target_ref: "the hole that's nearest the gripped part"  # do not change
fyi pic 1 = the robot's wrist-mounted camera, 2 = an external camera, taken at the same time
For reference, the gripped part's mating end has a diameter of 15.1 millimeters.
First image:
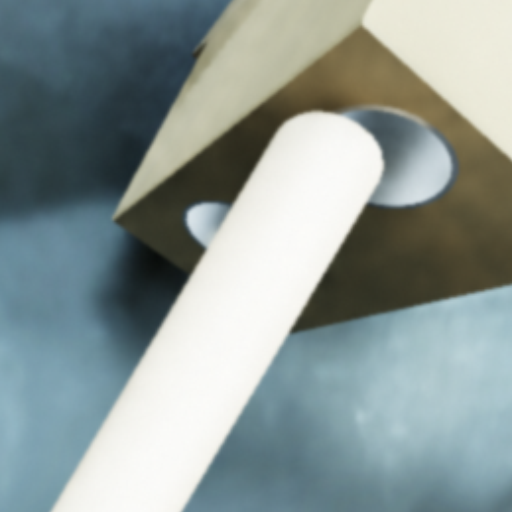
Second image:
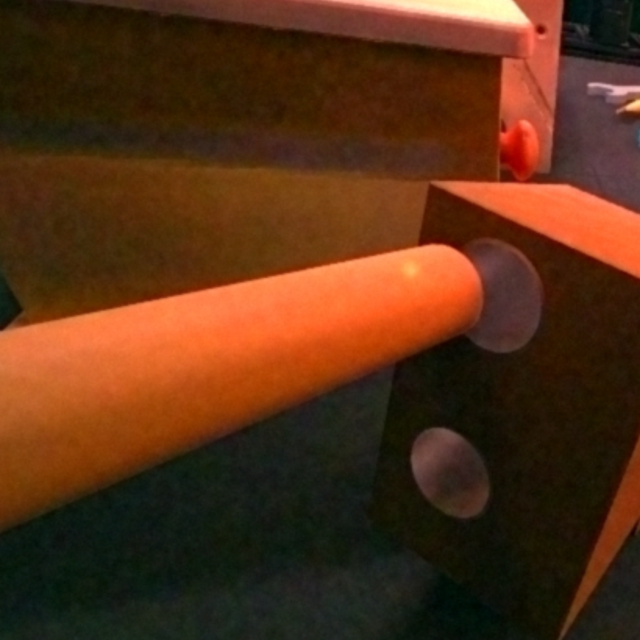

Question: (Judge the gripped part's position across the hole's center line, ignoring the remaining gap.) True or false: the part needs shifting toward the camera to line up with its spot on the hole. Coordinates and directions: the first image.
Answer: False

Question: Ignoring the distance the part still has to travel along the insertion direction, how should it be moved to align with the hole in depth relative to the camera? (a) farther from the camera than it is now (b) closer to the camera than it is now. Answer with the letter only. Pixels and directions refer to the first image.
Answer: a

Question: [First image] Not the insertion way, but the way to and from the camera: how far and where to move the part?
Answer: 2.5 mm farther from the camera

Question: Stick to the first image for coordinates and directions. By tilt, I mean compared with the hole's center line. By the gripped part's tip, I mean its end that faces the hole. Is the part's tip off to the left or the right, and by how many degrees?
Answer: The right, 2.3°

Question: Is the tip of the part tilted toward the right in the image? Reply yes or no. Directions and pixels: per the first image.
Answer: yes

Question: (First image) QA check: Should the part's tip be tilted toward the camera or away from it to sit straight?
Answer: The tip should be tilted 3.9° away from the camera.

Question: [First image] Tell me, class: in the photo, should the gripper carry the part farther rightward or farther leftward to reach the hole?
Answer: It should carry it farther rightward.

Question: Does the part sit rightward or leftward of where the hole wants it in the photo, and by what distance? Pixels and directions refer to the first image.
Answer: Leftward, 6.1 mm
